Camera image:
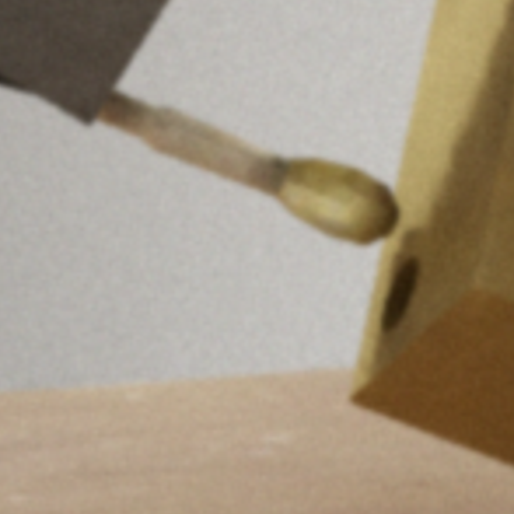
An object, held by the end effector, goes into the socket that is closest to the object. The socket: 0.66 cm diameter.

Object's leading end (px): [393, 222]
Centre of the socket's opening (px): [399, 294]
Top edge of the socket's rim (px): [415, 255]
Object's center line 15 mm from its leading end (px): [231, 156]
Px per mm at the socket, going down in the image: 12.5
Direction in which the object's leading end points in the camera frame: [0.86, 0.36, 0.35]
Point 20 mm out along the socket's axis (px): [175, 205]
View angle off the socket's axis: 73.7 deg
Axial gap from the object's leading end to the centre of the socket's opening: 1.4 mm
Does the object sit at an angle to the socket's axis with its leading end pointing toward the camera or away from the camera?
Away
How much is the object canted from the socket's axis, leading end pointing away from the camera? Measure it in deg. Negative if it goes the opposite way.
5.0
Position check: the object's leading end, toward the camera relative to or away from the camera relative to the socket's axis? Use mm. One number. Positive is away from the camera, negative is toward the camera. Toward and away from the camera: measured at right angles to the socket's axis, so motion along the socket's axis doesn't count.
4.5
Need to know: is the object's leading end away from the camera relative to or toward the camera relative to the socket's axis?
Away
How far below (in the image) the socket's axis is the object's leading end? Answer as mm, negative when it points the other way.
-5.1
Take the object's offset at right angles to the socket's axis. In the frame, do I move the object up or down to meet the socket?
down
